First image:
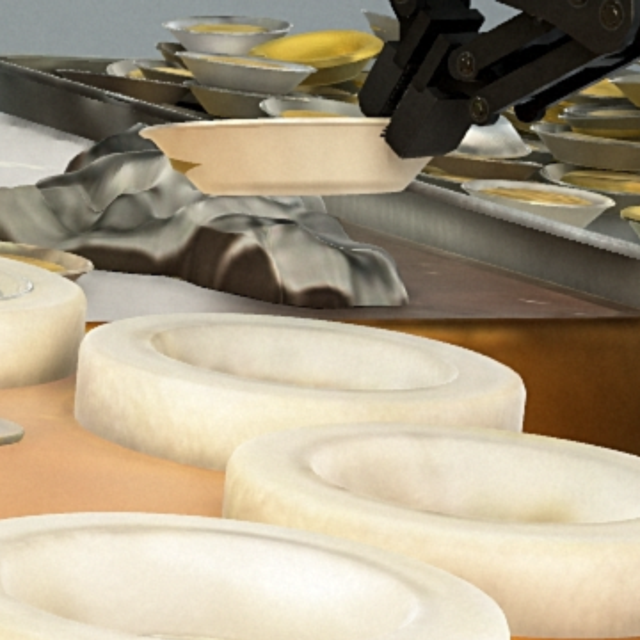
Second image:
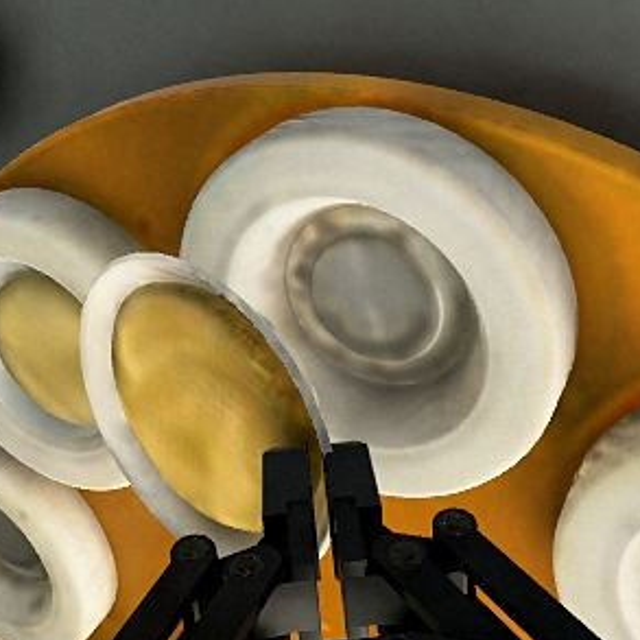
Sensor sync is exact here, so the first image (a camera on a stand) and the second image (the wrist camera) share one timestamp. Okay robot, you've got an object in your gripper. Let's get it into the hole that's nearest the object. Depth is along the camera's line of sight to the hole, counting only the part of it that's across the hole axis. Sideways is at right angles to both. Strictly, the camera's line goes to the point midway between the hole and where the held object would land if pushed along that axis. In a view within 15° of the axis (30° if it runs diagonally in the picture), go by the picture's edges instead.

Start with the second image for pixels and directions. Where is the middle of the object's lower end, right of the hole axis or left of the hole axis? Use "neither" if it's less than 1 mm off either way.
Left
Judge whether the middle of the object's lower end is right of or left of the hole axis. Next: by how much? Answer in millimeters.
Left, 9.0 mm
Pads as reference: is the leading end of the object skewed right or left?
Right
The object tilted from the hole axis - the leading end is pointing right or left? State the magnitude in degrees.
Right, 10°
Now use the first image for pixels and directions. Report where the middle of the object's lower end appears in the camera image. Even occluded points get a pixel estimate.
[303, 192]
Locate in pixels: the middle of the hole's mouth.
[304, 358]
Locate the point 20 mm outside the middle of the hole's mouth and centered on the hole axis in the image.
[313, 273]
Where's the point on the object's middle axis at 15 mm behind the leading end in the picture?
[301, 126]
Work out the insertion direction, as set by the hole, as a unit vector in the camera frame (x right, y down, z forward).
[-0.11, 0.97, 0.23]
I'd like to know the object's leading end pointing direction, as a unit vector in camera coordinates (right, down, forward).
[0.02, 1.00, 0.08]
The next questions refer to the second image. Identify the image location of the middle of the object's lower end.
[240, 390]
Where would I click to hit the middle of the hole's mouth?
[350, 330]
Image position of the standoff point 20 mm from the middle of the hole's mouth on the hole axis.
[313, 371]
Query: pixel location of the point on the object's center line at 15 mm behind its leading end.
[191, 423]
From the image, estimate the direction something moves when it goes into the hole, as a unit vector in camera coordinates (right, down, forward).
[0.47, -0.39, 0.79]
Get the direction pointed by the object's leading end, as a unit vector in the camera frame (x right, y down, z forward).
[0.64, -0.33, 0.70]
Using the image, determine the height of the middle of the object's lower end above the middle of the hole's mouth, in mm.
37.5 mm
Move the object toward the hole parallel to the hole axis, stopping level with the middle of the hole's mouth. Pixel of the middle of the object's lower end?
[318, 312]
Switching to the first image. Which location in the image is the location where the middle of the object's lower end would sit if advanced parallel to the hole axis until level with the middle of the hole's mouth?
[287, 350]
